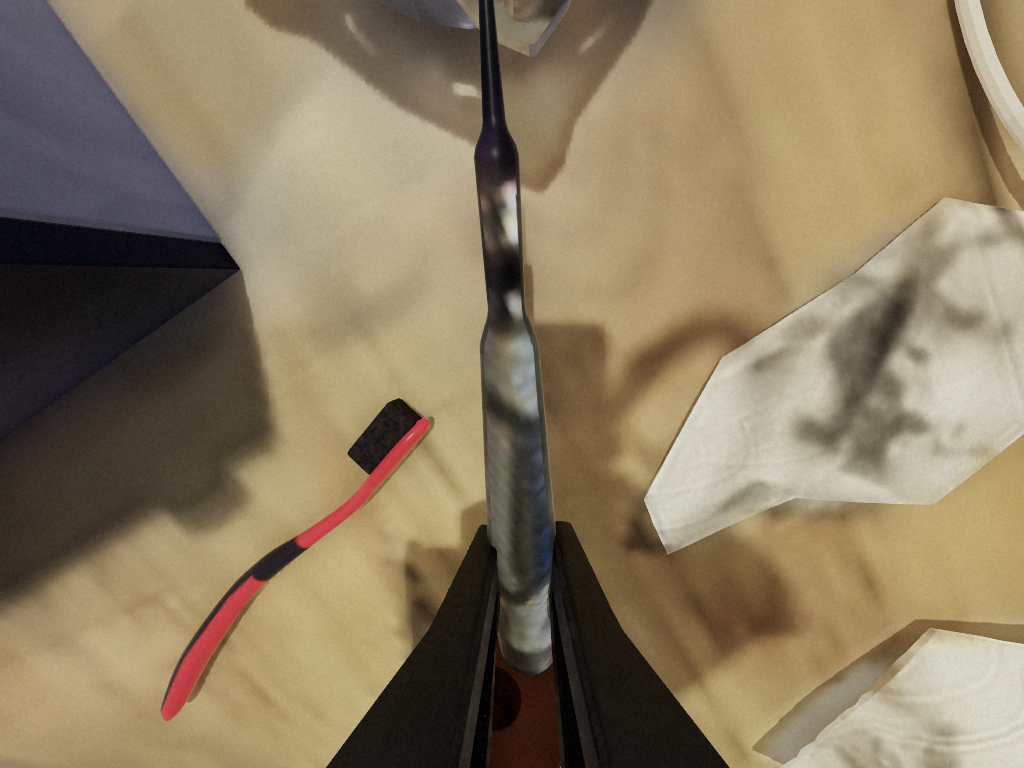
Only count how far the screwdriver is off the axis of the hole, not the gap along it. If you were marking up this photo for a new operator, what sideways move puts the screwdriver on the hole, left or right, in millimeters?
Left, 7.4 mm
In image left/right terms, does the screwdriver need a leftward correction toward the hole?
Yes
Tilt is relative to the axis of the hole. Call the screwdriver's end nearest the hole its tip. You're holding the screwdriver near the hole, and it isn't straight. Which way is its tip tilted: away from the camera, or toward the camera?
away
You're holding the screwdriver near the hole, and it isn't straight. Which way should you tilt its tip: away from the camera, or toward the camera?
toward
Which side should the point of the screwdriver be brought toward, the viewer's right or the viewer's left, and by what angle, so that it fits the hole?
The viewer's left, 10°
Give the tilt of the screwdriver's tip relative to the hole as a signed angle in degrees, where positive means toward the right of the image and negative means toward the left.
+10°
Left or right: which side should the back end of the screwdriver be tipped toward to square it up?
Right
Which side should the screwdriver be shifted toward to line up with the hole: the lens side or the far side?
the far side
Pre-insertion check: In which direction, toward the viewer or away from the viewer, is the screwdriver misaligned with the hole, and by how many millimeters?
Toward the viewer, 0.9 mm
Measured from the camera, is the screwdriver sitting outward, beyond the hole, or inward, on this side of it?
Inward
